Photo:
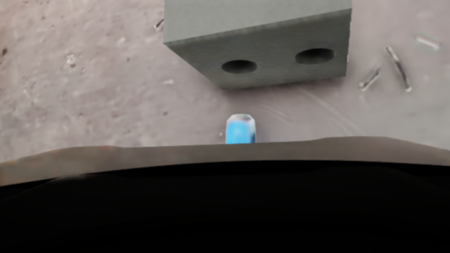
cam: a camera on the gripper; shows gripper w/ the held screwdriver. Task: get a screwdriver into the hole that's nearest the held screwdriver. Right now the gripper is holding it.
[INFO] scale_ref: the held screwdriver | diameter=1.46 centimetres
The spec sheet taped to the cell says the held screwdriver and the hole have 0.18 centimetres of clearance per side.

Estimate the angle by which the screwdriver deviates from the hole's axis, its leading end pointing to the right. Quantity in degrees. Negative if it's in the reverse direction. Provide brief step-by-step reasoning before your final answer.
Leading end at (240, 114)
10 mm back along its center line: (240, 134)
If it were straight, that would be at (240, 134)
The difference has a component of 0.1 px to the right
At about 2.05 px/mm, that's 0.1 / 2.05 = 0.0 mm
Its tail end leans asin(0.0 / 10) = 0° that way
Answer: 0
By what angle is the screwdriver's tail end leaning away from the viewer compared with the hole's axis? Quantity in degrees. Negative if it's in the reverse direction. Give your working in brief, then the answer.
If it were straight, the screwdriver would be seen about 78° from end-on
It's seen about 79° from end-on
Its tail end leans 79 - 78 = 1° away from the viewer, so its leading end points toward the viewer
Answer: 1
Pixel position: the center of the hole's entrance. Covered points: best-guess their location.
(239, 67)
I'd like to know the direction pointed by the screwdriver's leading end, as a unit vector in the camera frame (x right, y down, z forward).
[0.00, -0.99, 0.16]
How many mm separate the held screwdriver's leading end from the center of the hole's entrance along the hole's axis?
23.9 mm
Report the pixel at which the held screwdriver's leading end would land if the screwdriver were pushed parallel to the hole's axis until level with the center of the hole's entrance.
(240, 68)
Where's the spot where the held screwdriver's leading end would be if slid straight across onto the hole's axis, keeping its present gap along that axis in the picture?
(240, 113)
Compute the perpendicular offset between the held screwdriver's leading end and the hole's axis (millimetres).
2.2 mm
